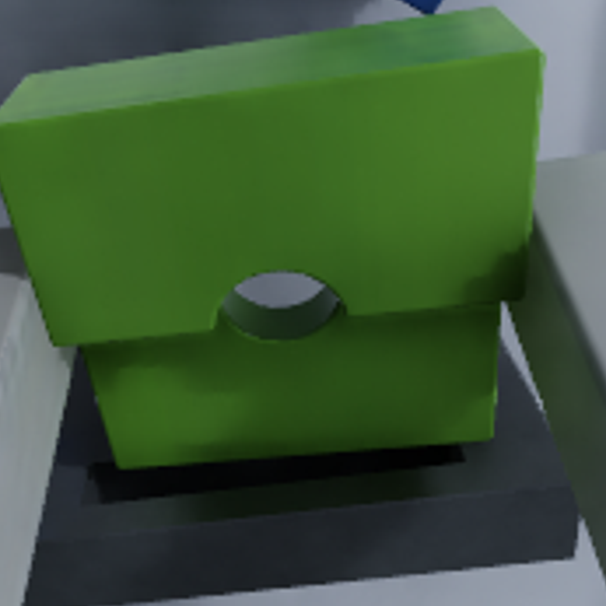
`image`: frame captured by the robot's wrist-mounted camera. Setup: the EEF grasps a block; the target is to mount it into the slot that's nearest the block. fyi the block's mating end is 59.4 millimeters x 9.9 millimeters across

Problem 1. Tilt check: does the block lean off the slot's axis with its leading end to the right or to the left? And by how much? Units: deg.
0°
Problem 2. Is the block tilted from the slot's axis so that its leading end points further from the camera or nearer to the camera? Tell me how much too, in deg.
Further, 2°
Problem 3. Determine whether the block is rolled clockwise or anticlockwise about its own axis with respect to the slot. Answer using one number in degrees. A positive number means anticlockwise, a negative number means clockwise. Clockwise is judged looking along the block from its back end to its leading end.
-3
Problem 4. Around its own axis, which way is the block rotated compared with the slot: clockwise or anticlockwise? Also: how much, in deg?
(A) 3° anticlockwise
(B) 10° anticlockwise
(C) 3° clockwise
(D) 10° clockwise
C
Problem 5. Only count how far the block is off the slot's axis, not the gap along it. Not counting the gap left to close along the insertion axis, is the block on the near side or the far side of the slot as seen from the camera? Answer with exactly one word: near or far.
far
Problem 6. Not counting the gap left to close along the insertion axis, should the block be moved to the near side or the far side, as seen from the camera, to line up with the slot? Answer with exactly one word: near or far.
near
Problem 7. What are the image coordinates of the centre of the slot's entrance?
(267, 463)
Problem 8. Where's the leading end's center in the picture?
(298, 435)
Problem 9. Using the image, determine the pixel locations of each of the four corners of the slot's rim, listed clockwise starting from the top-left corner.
(88, 463), (450, 420), (466, 462), (79, 506)
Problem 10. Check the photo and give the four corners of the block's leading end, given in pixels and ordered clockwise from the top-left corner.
(125, 430), (480, 400), (494, 440), (116, 470)
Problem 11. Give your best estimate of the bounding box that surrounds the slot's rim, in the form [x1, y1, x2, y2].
[79, 420, 466, 506]
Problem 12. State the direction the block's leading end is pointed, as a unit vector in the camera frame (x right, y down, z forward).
[0.15, 0.80, 0.58]
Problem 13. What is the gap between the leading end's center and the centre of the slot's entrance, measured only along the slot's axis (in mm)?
1.4 mm
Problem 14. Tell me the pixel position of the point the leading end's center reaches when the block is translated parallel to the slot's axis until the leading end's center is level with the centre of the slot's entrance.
(299, 441)
